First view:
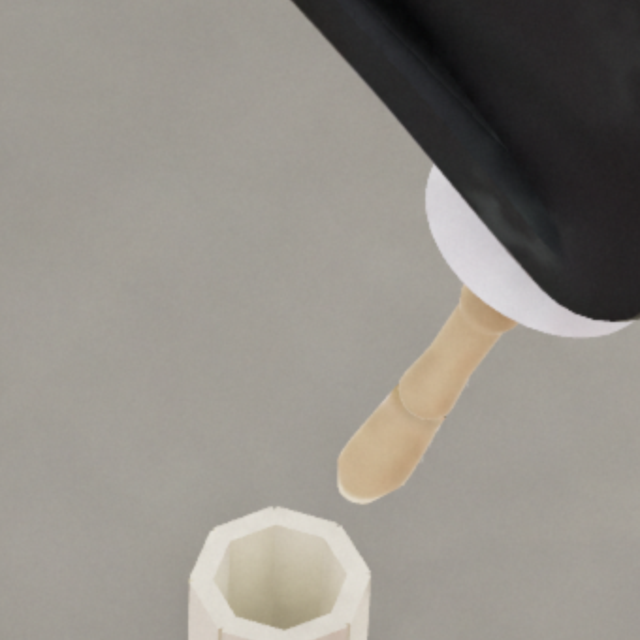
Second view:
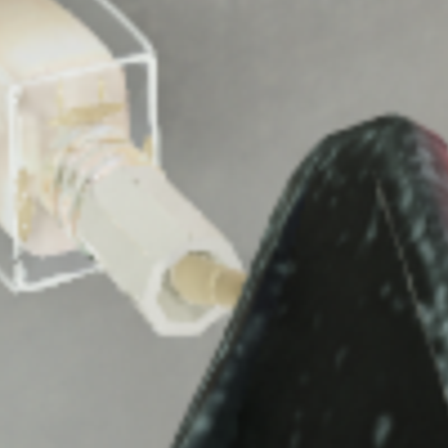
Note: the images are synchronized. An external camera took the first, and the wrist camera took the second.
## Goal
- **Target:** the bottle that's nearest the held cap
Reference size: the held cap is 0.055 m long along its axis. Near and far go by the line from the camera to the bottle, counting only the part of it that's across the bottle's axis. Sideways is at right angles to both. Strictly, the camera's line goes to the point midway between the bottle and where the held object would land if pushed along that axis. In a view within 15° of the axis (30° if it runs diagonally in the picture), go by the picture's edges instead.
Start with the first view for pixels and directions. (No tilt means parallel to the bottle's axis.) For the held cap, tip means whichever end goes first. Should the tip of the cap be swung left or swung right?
It should be swung right.

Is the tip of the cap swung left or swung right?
It's swung left.

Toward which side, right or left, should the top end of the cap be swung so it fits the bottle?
left

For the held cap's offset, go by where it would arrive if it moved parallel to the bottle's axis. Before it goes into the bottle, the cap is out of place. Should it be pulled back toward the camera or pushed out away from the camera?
Pulled back

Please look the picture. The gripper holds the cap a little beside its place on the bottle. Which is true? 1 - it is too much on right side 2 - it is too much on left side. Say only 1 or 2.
1
